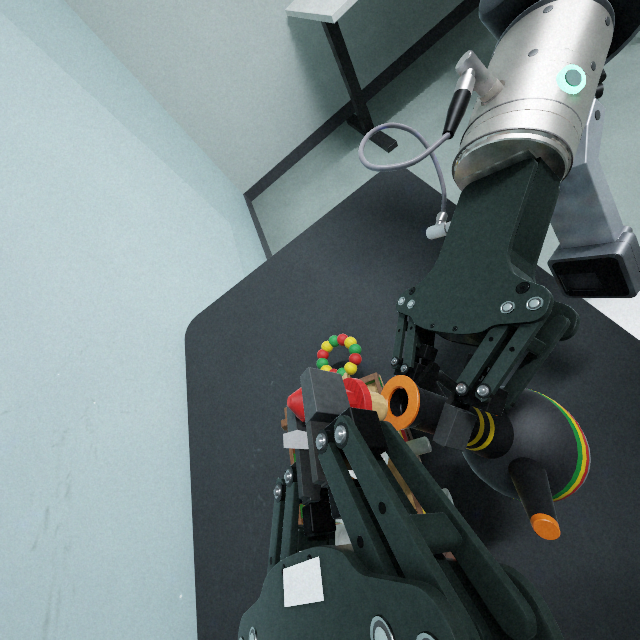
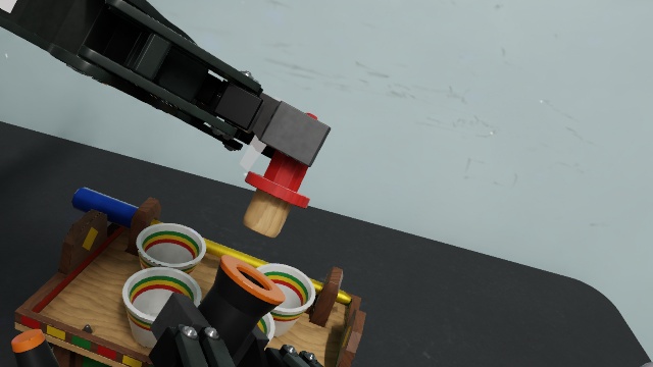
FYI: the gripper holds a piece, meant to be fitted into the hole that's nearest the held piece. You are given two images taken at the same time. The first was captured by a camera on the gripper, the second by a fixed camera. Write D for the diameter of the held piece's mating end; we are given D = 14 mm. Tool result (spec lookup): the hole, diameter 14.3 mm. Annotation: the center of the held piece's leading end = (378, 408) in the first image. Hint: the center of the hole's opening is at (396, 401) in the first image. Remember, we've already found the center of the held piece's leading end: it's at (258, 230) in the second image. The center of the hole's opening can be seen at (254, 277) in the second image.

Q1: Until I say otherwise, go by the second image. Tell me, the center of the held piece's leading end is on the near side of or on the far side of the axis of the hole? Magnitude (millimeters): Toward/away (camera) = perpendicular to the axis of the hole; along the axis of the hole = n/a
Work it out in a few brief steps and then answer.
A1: The second image: leading end at (258, 230), hole at (254, 277)
The first image: leading end at (378, 408), hole at (396, 401)
Let g be the gap along the axis, d the offset away from the second image's camera, and s the offset to the right in the second image
s ≈ -8.1 mm
In the second image it looks 14.2 mm out along the axis: 0.97 g + 0.22 d = 14.2
In the first image it looks 5.4 mm across the axis (down is positive): 0.6 d - 0.8 s = 5.4
Solving: g = 15.0 mm, d = -1.8 mm
Answer: Near side, 1.8 mm
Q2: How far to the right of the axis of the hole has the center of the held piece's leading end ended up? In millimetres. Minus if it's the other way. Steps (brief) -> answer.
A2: Leading end at (258, 230), hole at (254, 277)
Gap along the axis ≈ 15.0 mm
Pushed straight in, it lands at (234, 265)
Its miss has a component of 22.6 px left
Scale that way ≈ 2.8 px/mm
Offset = 22.6 / 2.8 = 8.1 mm
Answer: -8.1
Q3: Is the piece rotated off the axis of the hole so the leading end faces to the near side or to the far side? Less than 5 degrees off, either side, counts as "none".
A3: none
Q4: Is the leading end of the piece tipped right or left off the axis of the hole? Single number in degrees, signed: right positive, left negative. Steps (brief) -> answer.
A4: Leading end at (258, 230)
30 mm back along its center line: (294, 154)
If it were straight, that would be at (307, 161)
The difference has a component of 15.1 px left
At about 2.82 px/mm, that's 15.1 / 2.82 = 5.4 mm
Its back end leans asin(5.4 / 30) = 10° that way, so its leading end points right
Answer: 10
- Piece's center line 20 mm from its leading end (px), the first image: (343, 405)
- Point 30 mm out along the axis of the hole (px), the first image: (348, 385)
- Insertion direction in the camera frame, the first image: [0.86, 0.35, 0.37]
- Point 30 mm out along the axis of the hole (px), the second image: (301, 208)
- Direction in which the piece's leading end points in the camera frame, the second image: [-0.42, 0.91, -0.01]
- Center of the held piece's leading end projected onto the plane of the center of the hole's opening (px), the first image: (402, 415)
